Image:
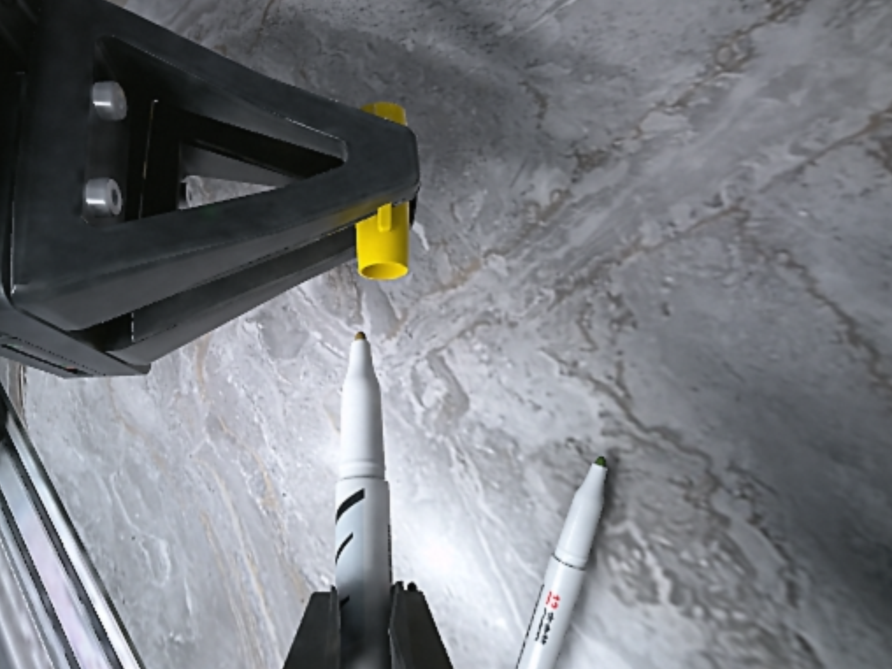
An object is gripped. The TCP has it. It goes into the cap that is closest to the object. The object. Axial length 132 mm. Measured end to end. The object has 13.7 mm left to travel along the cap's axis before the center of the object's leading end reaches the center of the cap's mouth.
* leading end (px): [360, 331]

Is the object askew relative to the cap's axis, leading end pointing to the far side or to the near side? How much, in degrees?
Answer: far side, 13°
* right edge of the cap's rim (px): [405, 271]
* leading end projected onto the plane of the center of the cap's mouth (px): [359, 271]
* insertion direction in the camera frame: [0.00, -0.97, 0.25]

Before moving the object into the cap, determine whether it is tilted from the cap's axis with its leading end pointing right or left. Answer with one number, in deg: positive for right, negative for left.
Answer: 0
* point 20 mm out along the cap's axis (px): [385, 360]
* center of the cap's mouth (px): [383, 271]
